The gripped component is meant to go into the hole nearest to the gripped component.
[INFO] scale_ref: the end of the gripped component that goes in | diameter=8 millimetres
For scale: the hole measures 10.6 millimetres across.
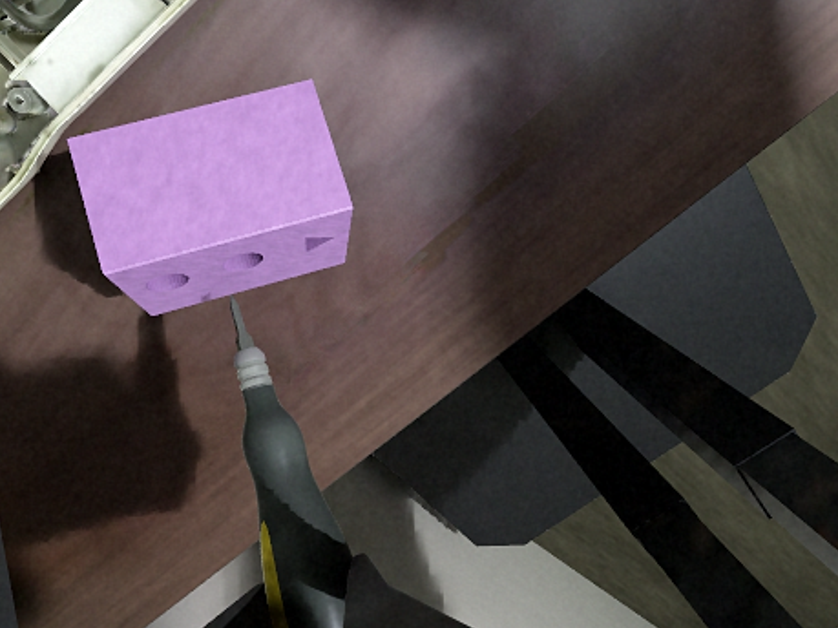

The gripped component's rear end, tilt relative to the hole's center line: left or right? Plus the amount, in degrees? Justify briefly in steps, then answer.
Leading end at (231, 295)
50 mm back along its center line: (285, 488)
If it were straight, that would be at (287, 487)
The difference has a component of 1.2 px left
At about 4.19 px/mm, that's 1.2 / 4.19 = 0.3 mm
Its rear end leans asin(0.3 / 50) = 0° that way
=> 0°

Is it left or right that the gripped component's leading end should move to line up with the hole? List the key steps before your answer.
Leading end at (231, 295), hole at (242, 262)
Gap along the axis ≈ 6.6 mm
Pushed straight in, it lands at (224, 270)
Its miss has a component of 20.3 px left
Scale that way ≈ 4.02 px/mm
Offset = 20.3 / 4.02 = 5.0 mm
=> right
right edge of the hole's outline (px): (263, 257)
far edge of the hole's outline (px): (244, 269)
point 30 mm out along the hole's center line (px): (276, 376)
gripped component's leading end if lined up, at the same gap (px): (249, 286)
